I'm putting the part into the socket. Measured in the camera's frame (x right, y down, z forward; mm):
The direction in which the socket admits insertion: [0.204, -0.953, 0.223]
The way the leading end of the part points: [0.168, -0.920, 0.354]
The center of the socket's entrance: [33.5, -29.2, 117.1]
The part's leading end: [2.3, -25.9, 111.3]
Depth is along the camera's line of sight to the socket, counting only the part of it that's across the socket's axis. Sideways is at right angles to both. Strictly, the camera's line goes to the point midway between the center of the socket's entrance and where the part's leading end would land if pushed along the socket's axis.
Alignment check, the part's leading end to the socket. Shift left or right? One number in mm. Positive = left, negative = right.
-29.2
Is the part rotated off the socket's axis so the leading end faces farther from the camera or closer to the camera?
farther
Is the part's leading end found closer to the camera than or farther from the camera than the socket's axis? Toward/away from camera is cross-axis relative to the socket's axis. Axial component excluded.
closer
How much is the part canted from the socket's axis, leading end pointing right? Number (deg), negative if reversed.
-3
